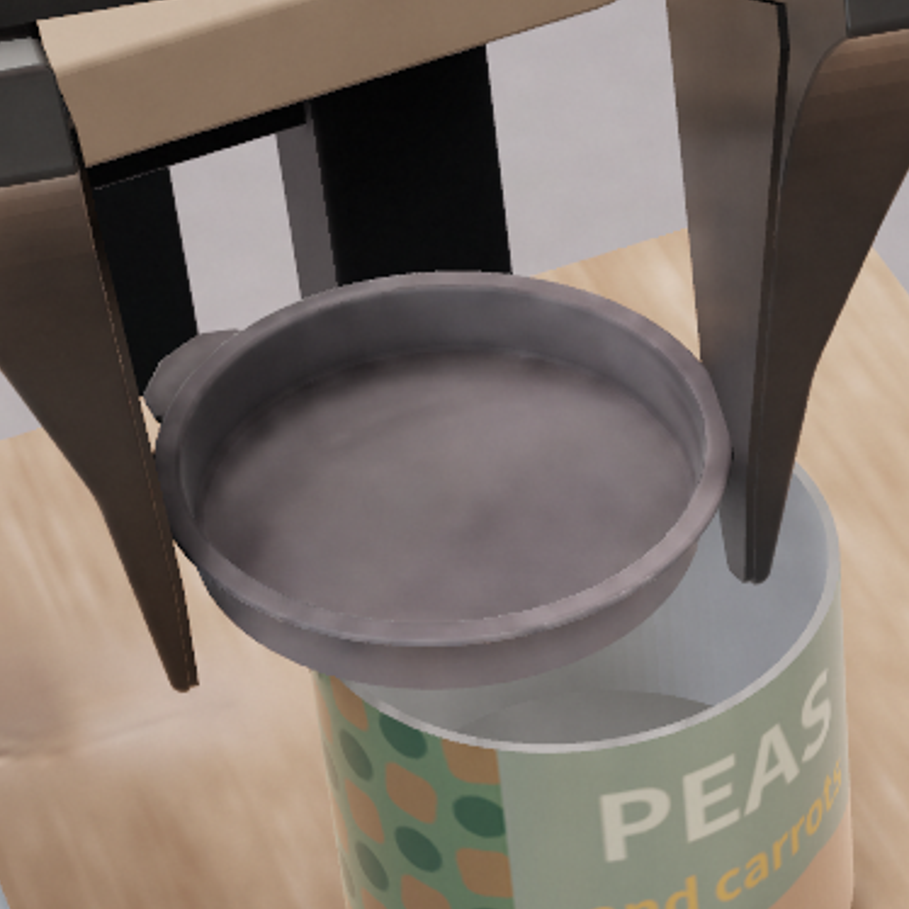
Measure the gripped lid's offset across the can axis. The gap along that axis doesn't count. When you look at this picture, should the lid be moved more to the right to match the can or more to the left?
right
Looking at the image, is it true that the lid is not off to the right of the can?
Yes
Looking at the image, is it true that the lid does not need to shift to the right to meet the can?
No
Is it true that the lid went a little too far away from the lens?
Yes
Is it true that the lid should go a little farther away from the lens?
No
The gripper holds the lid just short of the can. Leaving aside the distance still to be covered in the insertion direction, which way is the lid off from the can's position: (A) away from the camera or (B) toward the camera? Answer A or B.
A
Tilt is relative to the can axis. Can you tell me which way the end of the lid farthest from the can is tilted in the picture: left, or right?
Right
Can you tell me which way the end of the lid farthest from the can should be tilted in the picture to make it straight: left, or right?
Left
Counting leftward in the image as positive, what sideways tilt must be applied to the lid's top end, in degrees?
3°
